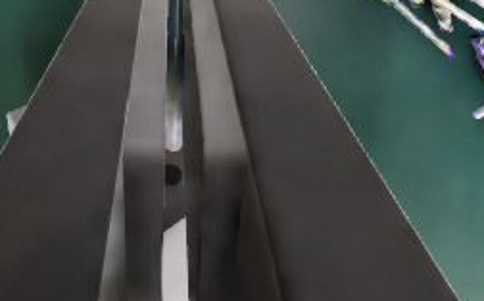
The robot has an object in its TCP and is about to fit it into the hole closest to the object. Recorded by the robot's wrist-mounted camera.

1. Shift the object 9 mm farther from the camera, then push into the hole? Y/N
No. Tilt the object's rear end 4° closer to the camera, pivoting on its leading end. Then make that move, and guide it straight in.
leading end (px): (173, 146)
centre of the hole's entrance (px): (170, 174)
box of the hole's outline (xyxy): [157, 164, 182, 185]
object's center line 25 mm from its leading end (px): (175, 15)
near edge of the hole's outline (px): (169, 185)
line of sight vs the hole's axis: 42°
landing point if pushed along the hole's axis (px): (170, 211)
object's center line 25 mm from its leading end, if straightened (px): (178, 20)
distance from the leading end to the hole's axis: 9 mm
